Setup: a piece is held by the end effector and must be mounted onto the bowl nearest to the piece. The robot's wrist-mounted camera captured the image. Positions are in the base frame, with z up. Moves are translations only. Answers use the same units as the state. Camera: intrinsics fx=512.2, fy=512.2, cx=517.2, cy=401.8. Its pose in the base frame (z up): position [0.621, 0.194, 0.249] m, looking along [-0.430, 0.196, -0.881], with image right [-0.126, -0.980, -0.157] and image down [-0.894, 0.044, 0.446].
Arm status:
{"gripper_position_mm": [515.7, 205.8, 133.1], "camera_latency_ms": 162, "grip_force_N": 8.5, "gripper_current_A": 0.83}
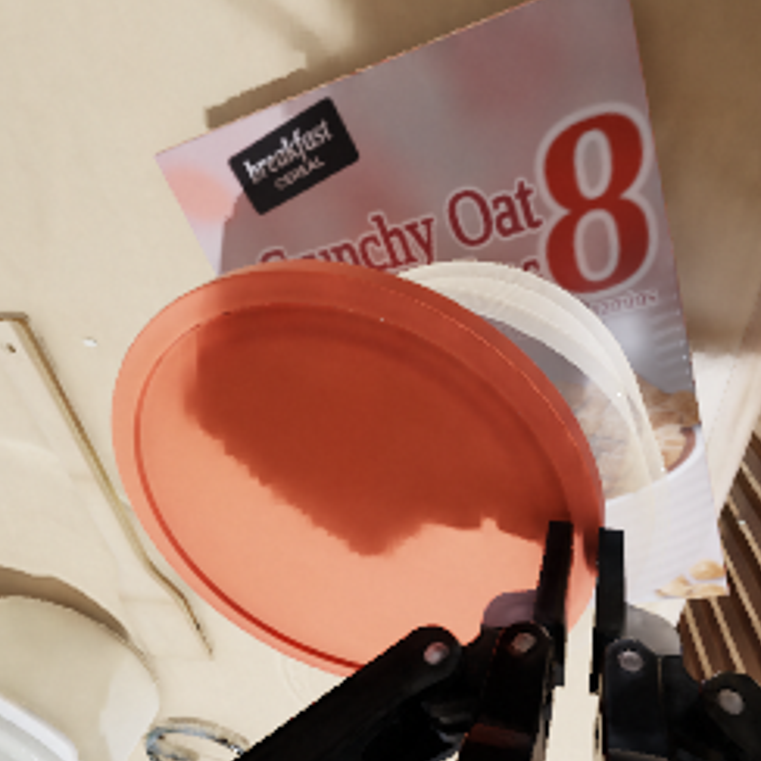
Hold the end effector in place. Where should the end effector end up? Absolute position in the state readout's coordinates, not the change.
[515.7, 205.8, 133.1]
